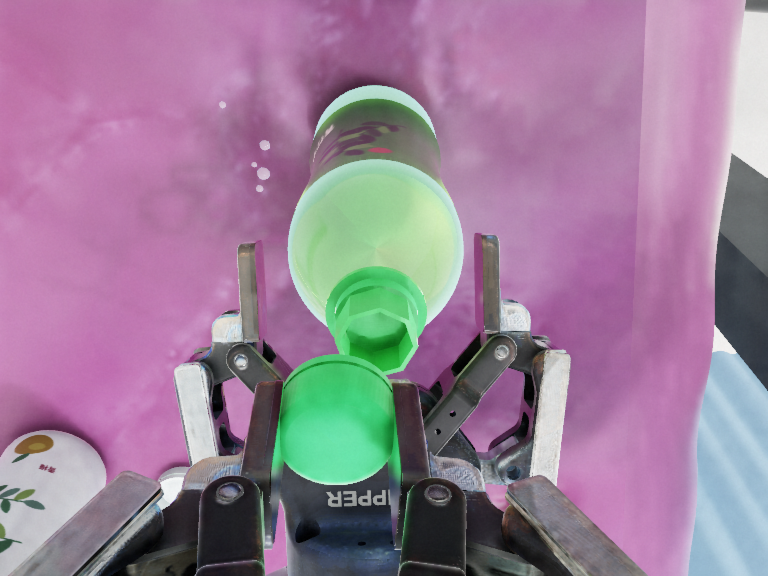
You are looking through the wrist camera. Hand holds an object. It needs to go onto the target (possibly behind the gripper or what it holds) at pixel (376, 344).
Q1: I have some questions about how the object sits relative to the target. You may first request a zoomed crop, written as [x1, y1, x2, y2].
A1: [220, 270, 500, 550]
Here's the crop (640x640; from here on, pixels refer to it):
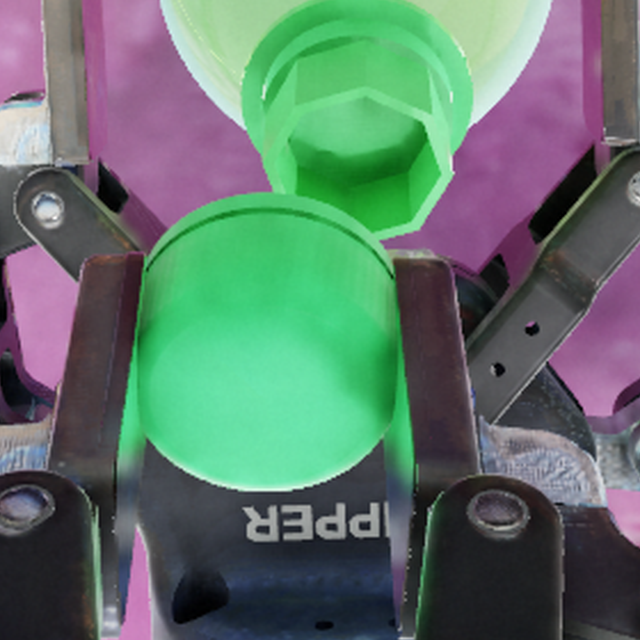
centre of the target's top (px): (357, 169)
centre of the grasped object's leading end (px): (270, 300)
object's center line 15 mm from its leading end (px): (264, 388)
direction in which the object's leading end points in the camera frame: [-0.02, -0.49, 0.87]
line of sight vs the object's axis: 38°
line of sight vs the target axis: 32°
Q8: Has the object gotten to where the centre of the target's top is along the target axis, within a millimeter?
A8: no
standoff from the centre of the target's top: 28.7 mm
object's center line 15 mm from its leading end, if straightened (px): (264, 386)
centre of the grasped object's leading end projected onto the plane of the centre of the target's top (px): (279, 164)
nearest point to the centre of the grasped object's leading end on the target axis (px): (359, 305)
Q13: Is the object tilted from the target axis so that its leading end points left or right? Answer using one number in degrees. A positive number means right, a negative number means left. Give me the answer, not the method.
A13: 0
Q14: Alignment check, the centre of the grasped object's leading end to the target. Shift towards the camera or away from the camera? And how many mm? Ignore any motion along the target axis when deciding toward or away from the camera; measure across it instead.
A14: away, 0.4 mm
